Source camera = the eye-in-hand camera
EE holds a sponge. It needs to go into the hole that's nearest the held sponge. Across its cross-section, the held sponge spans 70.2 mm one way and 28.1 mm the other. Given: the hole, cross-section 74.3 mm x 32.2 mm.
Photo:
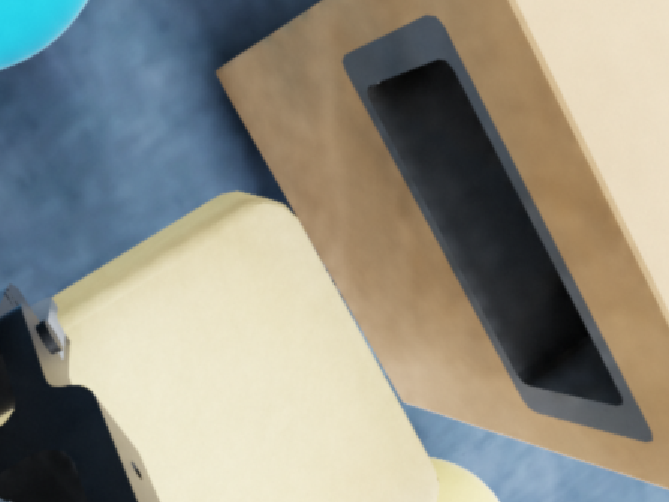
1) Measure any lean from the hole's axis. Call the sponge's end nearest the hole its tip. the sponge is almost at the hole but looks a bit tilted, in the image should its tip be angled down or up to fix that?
its tip should be angled up.
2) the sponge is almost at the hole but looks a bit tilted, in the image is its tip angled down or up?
its tip is angled down.
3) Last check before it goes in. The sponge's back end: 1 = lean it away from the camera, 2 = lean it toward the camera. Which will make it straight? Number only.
2
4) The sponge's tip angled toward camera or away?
toward
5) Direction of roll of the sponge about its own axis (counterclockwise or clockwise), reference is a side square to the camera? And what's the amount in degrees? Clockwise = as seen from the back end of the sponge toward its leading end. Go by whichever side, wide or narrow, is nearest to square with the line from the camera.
20 deg clockwise
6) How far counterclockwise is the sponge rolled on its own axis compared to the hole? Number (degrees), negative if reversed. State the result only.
-2
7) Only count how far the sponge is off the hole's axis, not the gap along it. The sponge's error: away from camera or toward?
Away from the camera.
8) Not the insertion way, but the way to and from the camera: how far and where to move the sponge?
2.4 mm closer to the camera
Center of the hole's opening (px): [489, 240]
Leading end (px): [348, 335]
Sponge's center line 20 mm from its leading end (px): [260, 388]
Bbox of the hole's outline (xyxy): [363, 56, 627, 408]
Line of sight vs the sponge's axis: 80 deg
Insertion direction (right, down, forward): [0.83, -0.55, 0.13]
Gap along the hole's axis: 33.8 mm
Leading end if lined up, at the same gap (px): [352, 334]
